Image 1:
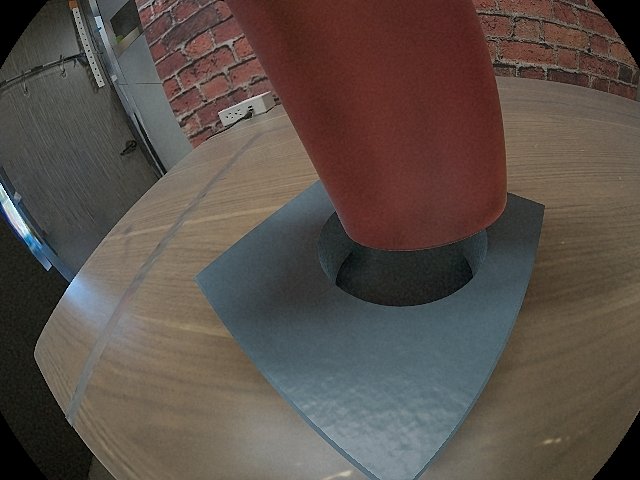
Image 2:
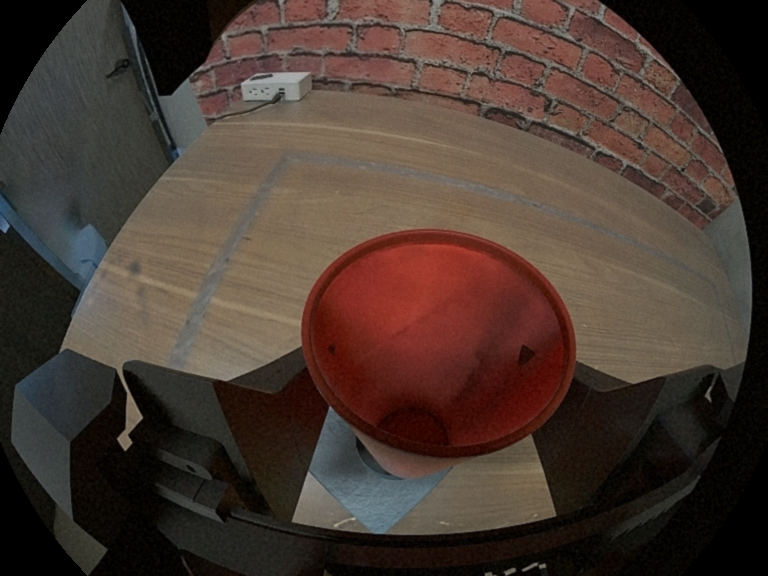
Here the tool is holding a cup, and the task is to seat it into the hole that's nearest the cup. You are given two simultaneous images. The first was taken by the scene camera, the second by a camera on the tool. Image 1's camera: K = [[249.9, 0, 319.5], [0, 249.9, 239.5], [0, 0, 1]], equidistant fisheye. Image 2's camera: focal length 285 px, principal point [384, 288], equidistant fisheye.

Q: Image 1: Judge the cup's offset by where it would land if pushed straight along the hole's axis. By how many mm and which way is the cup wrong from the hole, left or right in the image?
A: 7.5 mm right

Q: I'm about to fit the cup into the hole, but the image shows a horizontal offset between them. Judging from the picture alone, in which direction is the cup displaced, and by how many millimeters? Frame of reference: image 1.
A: Right, 7.5 mm.

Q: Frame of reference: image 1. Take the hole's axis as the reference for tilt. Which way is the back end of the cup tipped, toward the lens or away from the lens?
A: Away from the lens

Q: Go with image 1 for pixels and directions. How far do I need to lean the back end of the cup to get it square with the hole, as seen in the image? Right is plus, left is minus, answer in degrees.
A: 10°

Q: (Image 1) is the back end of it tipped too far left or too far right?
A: left
